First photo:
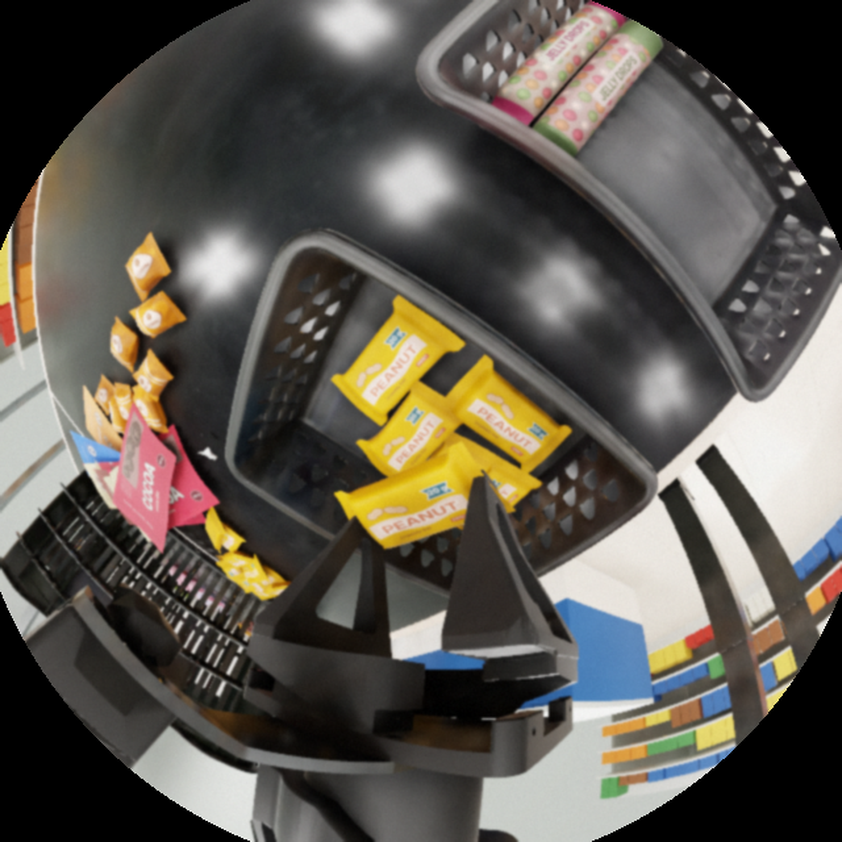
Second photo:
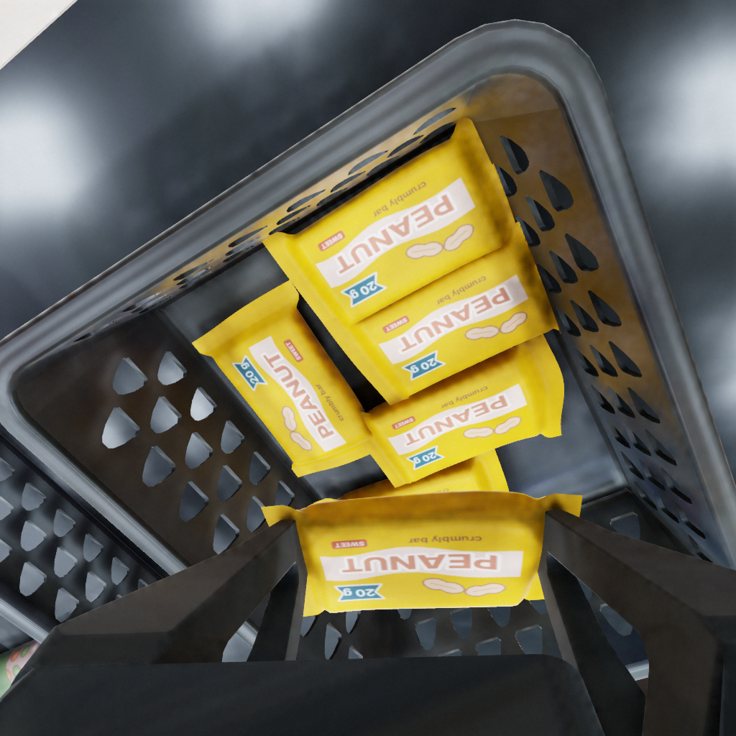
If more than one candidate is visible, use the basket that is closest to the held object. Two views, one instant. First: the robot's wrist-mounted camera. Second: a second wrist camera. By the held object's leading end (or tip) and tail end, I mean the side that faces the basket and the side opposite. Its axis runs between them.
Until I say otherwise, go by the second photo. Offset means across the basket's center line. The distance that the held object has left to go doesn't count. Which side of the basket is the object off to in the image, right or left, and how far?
Left, 2 mm
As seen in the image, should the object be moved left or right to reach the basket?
Right
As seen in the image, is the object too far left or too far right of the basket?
Too far left
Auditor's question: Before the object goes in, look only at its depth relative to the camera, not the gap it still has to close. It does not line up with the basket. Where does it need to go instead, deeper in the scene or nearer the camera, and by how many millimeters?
Deeper in the scene, 1 mm
